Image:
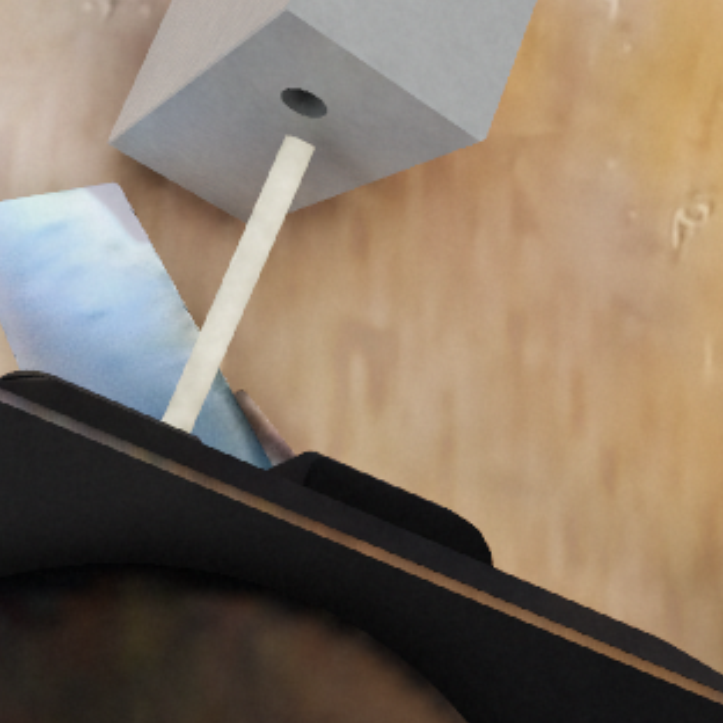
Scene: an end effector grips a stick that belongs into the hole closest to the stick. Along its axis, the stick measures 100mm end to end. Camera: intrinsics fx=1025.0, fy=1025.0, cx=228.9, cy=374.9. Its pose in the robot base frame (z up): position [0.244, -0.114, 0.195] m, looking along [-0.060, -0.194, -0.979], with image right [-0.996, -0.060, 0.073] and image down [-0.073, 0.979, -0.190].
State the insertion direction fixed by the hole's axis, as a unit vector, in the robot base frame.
[-0.31, -0.95, 0.00]
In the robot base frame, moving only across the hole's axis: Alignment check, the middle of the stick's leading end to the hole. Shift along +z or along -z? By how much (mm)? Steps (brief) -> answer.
Move right ≈ -1.7 mm, along [-0.95, 0.31, -0.03]
Move farther from the camera ≈ -7.1 mm, along [0.03, -0.01, -1.00]
z: -1.7 × -0.03 + -7.1 × -1.0 = 7.2 mm
Final answer: +z, 7.2 mm
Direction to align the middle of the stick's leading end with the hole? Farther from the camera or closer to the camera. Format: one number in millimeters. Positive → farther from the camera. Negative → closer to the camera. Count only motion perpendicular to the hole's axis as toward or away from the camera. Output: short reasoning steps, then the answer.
Leading end at (300, 142), hole at (303, 103)
Gap along the axis ≈ 2.5 mm
Pushed straight in, it lands at (306, 127)
Its miss has a component of 21.9 px farther from the camera
Scale that way ≈ 3.1 px/mm
Offset = 21.9 / 3.1 = 7.1 mm
Final answer: -7.1
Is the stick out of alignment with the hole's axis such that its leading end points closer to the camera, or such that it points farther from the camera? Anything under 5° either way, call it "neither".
closer
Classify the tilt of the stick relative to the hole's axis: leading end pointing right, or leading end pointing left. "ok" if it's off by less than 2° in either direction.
ok
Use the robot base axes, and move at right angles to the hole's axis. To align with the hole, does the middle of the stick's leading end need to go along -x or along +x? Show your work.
Move right ≈ -1.7 mm, along [-0.95, 0.31, -0.03]
Move farther from the camera ≈ -7.1 mm, along [0.03, -0.01, -1.00]
x: -1.7 × -0.95 + -7.1 × 0.03 = 1.4 mm
Final answer: +x
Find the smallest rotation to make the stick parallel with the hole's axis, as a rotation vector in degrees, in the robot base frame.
[16, -5, 2]
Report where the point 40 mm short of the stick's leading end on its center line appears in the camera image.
(195, 383)
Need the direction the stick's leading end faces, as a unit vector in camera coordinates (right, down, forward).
[0.40, -0.91, -0.09]
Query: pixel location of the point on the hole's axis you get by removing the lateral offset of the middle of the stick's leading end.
(297, 118)
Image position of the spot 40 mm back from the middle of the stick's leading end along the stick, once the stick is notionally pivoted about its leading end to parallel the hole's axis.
(201, 382)
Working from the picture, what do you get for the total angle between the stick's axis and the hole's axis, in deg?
17°
